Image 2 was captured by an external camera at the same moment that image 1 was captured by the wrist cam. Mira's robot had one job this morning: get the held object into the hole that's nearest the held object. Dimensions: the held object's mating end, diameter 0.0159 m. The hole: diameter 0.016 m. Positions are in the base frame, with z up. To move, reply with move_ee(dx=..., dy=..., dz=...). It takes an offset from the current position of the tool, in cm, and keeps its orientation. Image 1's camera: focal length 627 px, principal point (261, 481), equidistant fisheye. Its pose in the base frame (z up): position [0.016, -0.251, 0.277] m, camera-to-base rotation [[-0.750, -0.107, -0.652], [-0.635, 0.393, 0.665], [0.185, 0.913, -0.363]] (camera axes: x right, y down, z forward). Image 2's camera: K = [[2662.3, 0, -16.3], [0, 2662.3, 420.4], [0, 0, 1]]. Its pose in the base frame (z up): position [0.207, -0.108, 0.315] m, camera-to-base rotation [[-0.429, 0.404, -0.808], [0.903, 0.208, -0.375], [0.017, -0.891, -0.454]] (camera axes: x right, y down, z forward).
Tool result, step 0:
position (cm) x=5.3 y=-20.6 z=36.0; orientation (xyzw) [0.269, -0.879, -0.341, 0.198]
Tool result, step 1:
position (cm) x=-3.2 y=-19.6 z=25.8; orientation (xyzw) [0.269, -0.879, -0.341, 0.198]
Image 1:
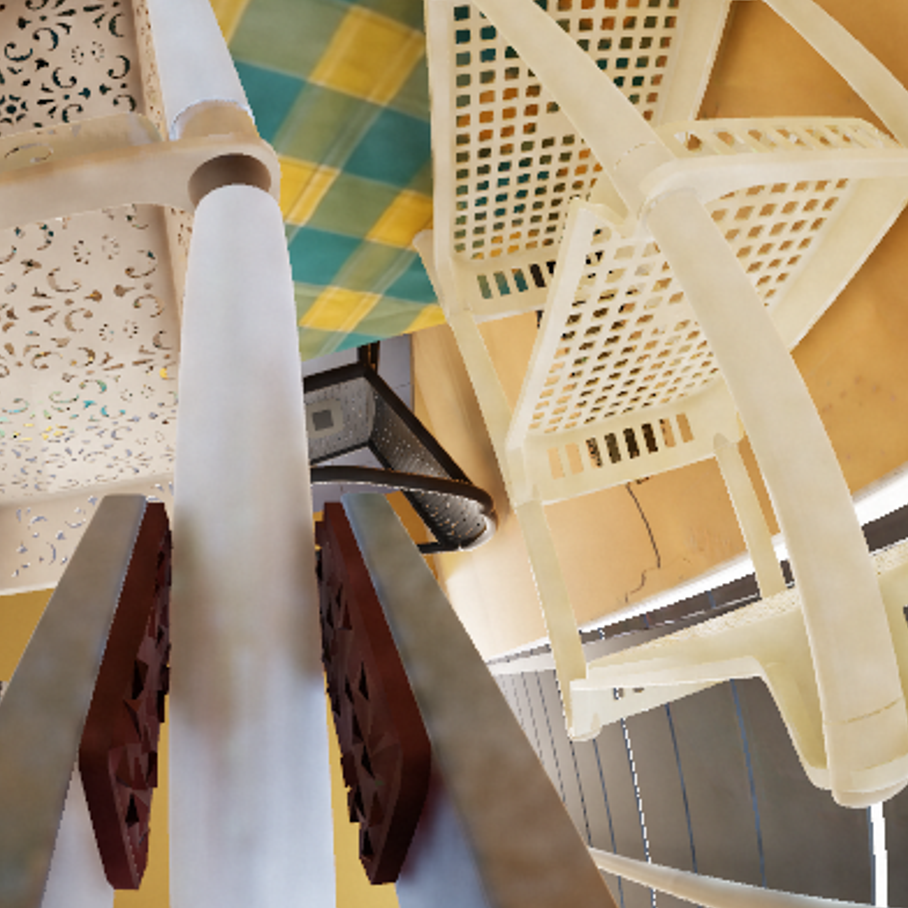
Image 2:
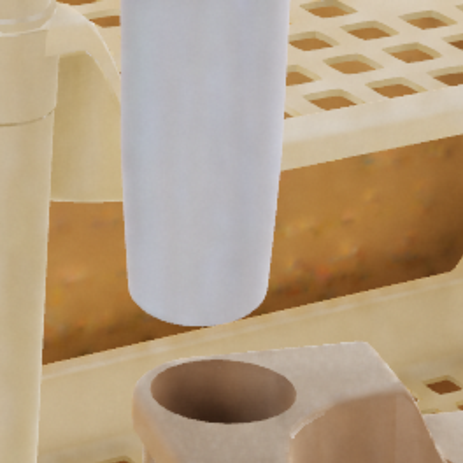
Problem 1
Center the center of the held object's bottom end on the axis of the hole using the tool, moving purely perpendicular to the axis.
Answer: move_ee(dx=-0.3, dy=0.3, dz=0.0)

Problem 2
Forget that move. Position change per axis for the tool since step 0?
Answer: x=-8.5 y=1.0 z=-10.2

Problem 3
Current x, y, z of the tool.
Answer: x=-3.2 y=-19.6 z=25.8
